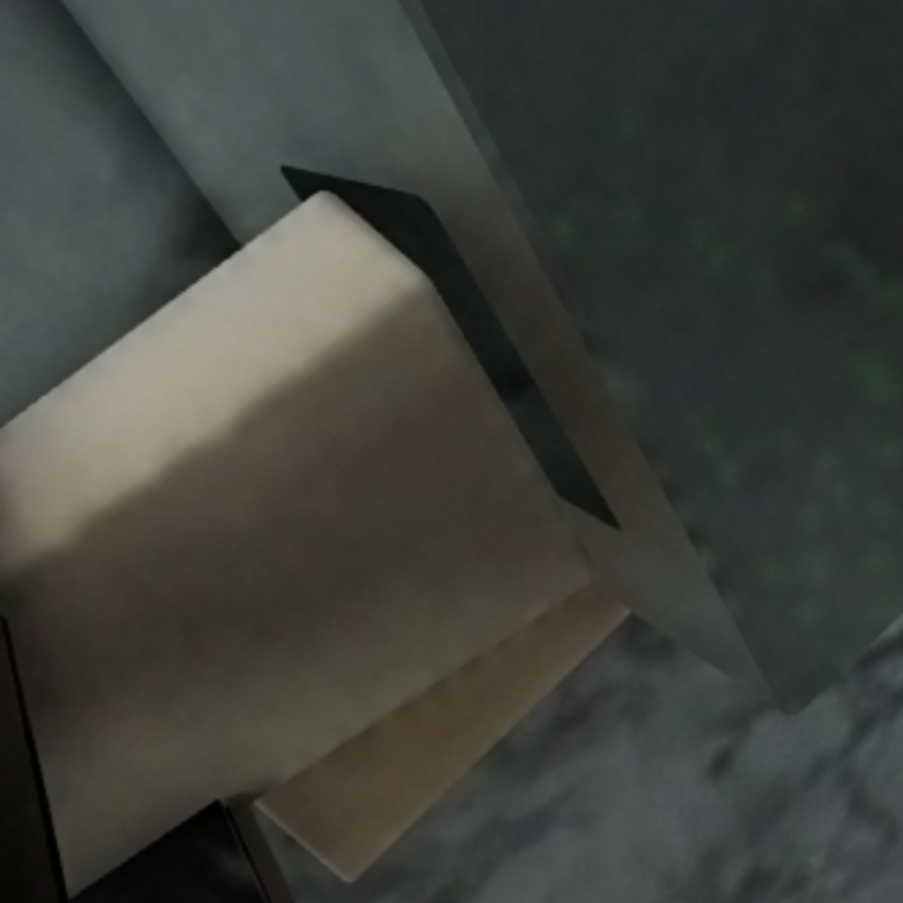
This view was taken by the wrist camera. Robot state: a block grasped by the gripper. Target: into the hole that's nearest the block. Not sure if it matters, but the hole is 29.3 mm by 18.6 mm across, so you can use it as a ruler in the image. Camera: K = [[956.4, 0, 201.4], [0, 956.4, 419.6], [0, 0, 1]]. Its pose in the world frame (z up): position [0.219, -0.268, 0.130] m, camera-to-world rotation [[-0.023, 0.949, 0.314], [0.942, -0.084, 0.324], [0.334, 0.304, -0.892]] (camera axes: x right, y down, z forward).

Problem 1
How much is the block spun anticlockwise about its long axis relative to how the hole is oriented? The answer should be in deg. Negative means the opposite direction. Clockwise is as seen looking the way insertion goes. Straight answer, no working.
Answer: -3

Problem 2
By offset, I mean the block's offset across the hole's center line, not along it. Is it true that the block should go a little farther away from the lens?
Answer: Yes

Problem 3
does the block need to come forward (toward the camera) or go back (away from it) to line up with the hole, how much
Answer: back, 9 mm

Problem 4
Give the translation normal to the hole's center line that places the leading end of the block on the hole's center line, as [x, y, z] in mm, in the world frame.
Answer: [2.1, 1.8, -8.4]

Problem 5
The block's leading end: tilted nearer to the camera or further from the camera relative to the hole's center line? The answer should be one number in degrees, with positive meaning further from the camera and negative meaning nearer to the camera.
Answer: -9

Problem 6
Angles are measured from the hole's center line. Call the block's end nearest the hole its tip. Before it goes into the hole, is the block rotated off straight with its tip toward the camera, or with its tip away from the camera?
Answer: It's rotated with its tip toward the camera.

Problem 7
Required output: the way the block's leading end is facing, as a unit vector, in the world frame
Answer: [-0.61, 0.76, 0.21]

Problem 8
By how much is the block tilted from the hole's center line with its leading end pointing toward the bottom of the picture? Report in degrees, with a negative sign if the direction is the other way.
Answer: 8

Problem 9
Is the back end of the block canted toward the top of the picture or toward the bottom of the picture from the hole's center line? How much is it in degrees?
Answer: 8° up

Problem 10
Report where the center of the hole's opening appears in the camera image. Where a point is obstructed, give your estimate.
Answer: (447, 346)

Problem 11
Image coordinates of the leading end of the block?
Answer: (468, 381)

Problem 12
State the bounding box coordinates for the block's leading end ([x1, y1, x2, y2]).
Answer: [324, 180, 609, 578]

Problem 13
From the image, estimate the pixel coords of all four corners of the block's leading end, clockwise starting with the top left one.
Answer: (324, 180), (429, 271), (609, 578), (492, 451)

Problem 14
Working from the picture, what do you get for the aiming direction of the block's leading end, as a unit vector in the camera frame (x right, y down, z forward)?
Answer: [0.80, -0.58, -0.13]

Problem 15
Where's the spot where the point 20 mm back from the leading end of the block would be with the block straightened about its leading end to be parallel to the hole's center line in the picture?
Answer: (217, 612)

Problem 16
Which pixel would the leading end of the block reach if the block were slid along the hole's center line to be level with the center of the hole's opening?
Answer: (506, 346)

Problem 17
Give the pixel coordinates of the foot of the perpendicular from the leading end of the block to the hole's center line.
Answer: (414, 376)
